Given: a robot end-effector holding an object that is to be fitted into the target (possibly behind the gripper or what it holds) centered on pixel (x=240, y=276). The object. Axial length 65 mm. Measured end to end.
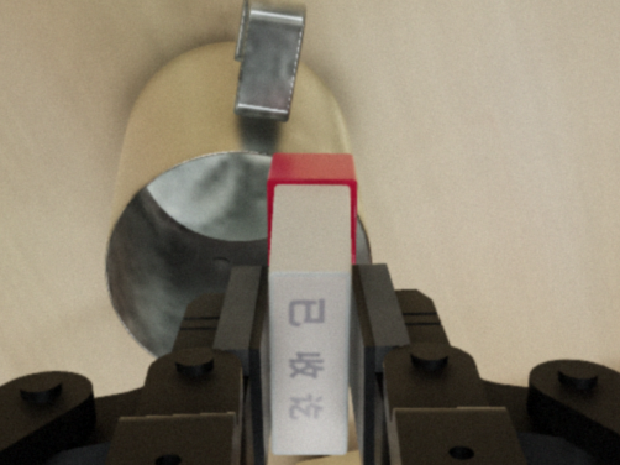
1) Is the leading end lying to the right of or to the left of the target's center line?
Right
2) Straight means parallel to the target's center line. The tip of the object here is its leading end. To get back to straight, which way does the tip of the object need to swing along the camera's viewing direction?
Toward the camera
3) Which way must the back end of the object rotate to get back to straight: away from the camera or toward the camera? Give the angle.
Away from the camera, 8°
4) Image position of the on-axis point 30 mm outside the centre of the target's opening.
(241, 347)
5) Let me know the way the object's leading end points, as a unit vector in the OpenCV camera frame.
[-0.03, -0.37, 0.93]
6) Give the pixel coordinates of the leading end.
(312, 235)
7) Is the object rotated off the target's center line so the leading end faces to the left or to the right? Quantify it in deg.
4° right
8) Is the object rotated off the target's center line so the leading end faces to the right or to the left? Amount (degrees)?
4° right
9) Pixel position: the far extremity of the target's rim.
(252, 382)
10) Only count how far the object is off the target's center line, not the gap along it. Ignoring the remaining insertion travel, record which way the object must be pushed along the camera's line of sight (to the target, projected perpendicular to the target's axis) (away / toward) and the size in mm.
Away, 10.9 mm
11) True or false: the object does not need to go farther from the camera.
False
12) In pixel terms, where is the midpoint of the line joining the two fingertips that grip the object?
(311, 331)
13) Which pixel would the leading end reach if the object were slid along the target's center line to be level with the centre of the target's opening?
(311, 228)
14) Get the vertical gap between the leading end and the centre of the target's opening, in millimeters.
3.6
